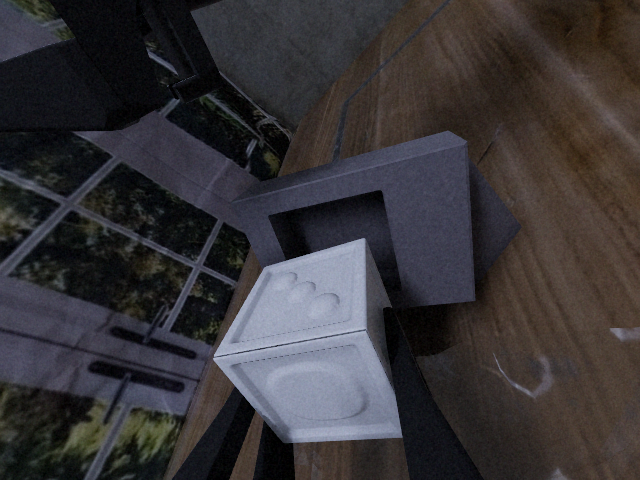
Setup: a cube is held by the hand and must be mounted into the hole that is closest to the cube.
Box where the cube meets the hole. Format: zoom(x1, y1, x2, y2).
zoom(130, 70, 480, 420)
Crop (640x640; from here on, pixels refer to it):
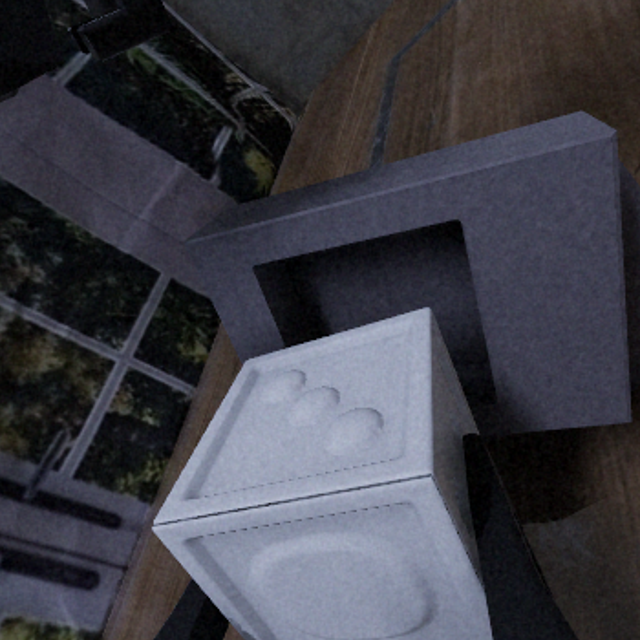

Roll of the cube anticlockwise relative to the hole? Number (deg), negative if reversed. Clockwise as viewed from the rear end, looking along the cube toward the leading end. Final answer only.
+6

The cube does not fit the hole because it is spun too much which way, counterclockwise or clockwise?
counterclockwise

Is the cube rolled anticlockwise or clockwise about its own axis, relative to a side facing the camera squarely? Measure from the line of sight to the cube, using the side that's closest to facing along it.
Anticlockwise

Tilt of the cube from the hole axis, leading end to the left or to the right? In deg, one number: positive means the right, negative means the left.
-2

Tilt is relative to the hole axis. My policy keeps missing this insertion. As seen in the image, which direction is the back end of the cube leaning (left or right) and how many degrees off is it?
Right, 2 degrees

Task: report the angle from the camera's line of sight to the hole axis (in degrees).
33°

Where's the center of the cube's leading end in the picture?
(370, 411)

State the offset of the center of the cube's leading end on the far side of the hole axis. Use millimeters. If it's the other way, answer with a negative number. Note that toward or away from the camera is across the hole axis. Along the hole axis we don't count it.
+21

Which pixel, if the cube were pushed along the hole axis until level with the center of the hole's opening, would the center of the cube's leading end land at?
(372, 398)

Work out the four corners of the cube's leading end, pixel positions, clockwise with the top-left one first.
(244, 358), (430, 304), (490, 461), (324, 491)

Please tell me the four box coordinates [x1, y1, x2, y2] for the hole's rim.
[251, 218, 498, 423]

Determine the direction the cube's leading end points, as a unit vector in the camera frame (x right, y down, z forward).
[0.14, -0.48, 0.87]

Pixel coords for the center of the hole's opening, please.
(378, 336)
